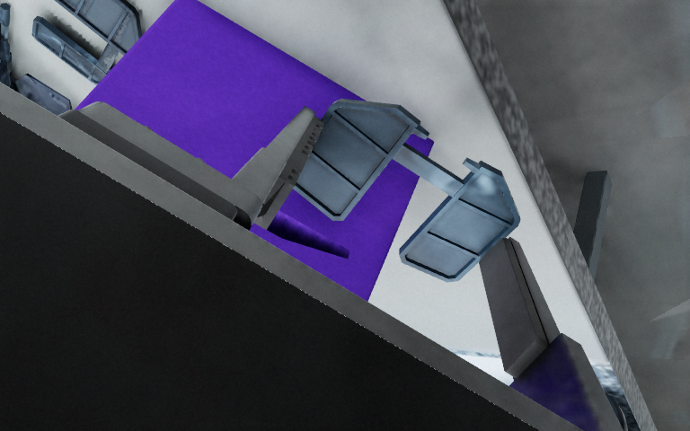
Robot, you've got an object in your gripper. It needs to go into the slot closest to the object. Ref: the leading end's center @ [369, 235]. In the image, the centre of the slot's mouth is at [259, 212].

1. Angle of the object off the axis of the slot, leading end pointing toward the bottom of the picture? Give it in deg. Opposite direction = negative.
16
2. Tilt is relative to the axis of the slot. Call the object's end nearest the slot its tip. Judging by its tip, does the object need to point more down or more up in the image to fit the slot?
up
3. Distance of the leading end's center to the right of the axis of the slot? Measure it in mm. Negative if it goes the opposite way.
32.7
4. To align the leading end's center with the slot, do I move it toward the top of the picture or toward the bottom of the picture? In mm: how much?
up, 9.2 mm
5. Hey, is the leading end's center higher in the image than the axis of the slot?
no
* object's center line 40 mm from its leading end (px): [443, 148]
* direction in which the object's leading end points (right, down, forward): [-0.48, 0.62, 0.62]
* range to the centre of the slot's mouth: 19.7 cm
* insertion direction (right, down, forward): [-0.34, 0.42, 0.84]
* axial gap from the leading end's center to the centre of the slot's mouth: 13.8 mm
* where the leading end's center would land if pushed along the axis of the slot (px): [353, 252]
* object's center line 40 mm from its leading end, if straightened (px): [427, 174]
